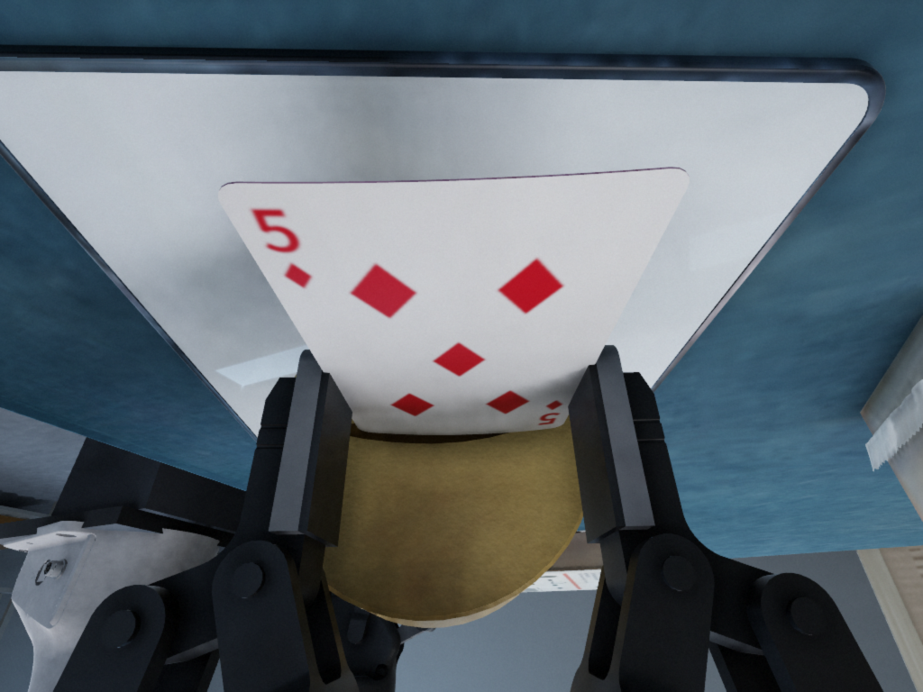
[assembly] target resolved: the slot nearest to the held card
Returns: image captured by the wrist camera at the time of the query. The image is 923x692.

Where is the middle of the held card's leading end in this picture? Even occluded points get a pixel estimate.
(461, 431)
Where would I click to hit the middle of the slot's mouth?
(431, 433)
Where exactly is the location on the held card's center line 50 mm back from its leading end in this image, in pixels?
(458, 337)
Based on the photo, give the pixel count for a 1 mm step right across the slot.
3.5
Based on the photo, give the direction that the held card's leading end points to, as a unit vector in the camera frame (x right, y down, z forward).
[0.01, 0.49, 0.87]
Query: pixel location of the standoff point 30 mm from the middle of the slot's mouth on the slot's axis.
(428, 383)
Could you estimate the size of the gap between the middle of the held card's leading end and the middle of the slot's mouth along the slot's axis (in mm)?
8 mm
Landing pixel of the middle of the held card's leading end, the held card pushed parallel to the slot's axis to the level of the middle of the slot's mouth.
(460, 442)
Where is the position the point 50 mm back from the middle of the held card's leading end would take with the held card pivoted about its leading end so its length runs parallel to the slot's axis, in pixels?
(467, 323)
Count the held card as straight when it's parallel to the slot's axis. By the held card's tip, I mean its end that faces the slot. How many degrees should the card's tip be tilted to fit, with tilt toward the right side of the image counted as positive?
-2°
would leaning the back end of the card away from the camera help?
yes
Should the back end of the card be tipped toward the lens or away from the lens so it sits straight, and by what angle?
Away from the lens, 3°
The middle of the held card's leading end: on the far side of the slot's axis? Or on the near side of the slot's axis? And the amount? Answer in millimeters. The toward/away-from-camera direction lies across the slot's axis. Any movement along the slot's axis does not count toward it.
near side, 3 mm
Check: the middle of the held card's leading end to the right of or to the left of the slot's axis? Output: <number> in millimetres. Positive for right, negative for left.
8
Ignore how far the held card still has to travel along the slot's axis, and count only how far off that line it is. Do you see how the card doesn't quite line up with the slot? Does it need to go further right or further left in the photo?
It needs to go further left.
